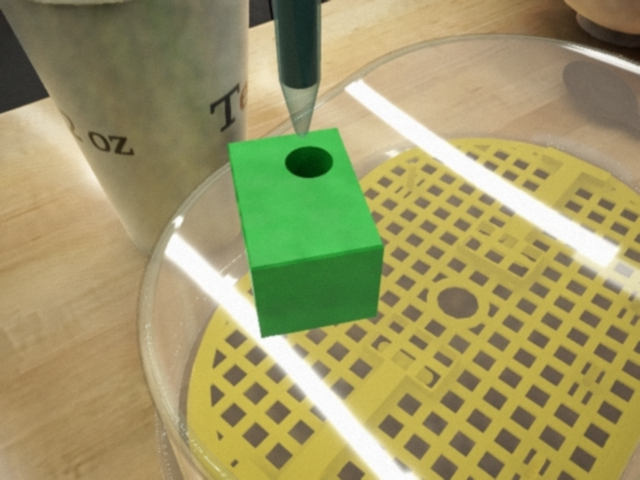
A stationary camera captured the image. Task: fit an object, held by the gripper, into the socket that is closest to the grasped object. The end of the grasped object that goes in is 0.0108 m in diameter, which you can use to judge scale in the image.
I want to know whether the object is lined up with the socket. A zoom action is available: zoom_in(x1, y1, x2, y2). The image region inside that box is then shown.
zoom_in(200, 30, 410, 240)
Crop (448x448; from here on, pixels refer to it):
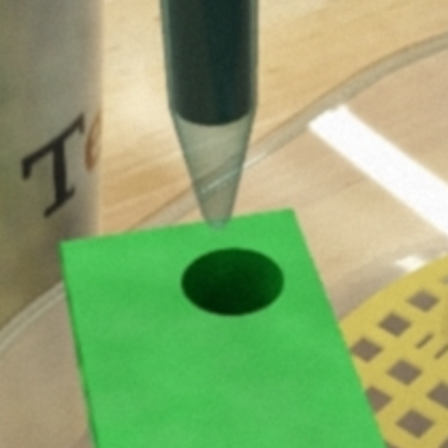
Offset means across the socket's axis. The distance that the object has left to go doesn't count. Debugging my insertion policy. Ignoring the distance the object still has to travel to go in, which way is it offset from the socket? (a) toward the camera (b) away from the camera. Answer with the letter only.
b
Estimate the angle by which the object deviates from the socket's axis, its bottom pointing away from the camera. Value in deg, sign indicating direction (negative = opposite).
0
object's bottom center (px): (217, 225)
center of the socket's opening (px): (232, 281)
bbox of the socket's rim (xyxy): [181, 248, 283, 315]
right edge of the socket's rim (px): (284, 279)
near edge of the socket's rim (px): (234, 316)
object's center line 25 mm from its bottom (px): (211, 50)
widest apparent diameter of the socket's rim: 103 px
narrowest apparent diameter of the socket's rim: 67 px
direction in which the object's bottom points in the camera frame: [0.00, 0.67, 0.74]
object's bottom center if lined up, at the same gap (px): (231, 242)
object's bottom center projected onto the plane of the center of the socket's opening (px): (218, 263)
